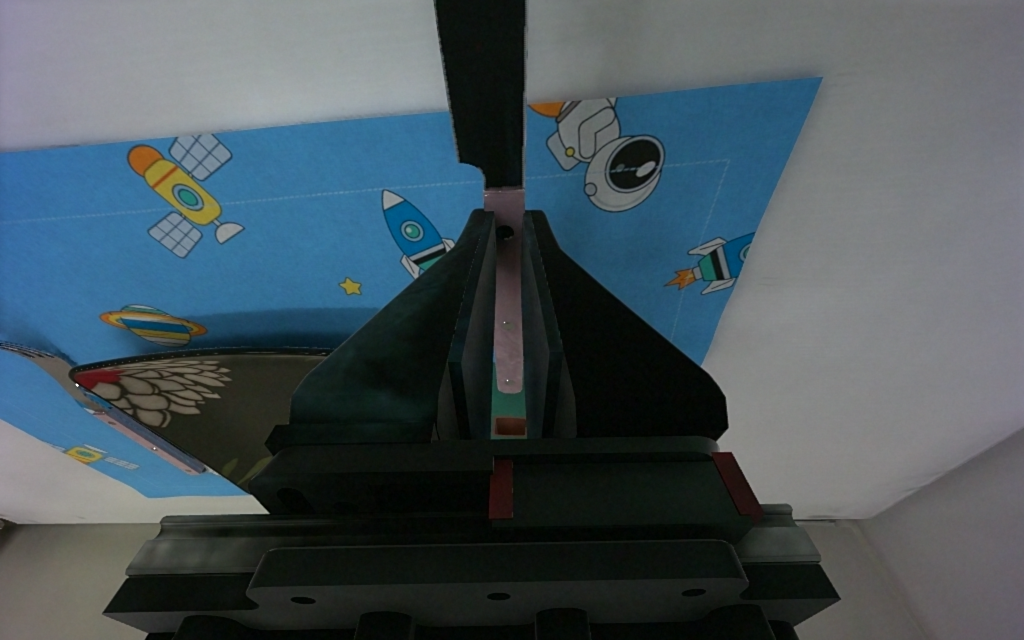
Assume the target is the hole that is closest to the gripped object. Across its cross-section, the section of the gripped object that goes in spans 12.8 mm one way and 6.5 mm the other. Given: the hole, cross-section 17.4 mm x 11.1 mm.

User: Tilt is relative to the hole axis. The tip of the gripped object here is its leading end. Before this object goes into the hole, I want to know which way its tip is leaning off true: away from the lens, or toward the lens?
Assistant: Away from the lens

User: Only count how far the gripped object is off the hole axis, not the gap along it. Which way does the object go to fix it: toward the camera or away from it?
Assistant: Toward the camera, 5.2 mm.

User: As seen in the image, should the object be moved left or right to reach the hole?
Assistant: Left

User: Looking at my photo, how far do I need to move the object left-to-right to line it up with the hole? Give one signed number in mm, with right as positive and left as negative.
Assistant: -0.9 mm
